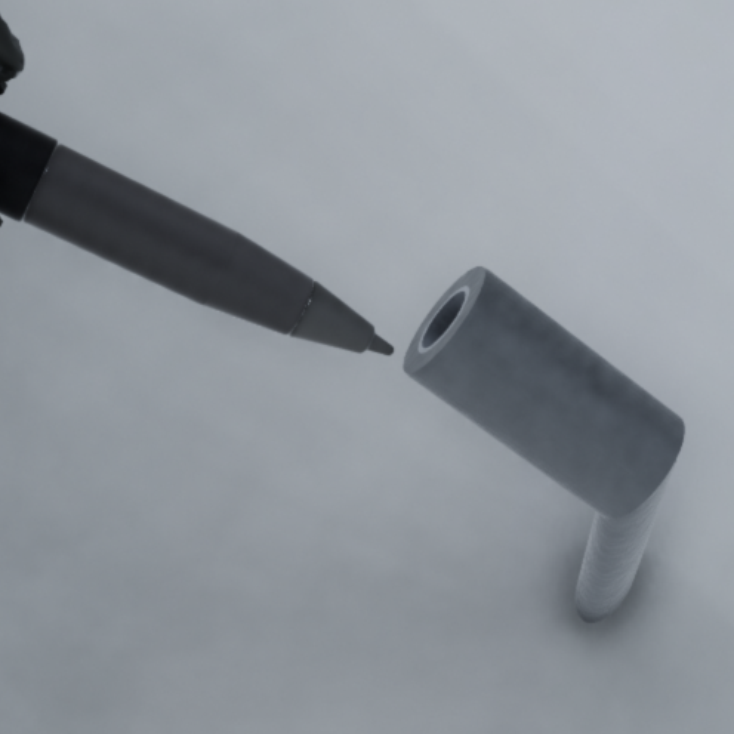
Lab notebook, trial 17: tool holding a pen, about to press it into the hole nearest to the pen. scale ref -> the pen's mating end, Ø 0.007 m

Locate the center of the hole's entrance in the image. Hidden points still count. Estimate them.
(443, 319)

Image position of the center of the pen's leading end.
(393, 352)

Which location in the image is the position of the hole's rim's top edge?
(464, 291)

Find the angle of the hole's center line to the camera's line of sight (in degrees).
75.4°

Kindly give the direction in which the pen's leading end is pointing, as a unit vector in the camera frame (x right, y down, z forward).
[0.86, 0.40, 0.31]

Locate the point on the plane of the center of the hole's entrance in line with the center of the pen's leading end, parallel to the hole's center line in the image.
(412, 366)

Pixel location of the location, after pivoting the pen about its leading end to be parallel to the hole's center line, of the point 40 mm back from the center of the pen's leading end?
(99, 138)

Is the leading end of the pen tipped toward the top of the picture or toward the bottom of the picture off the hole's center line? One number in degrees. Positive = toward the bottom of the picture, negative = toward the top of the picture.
-10.1

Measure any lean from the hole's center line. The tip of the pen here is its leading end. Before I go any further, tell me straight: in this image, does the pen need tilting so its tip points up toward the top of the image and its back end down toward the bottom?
No
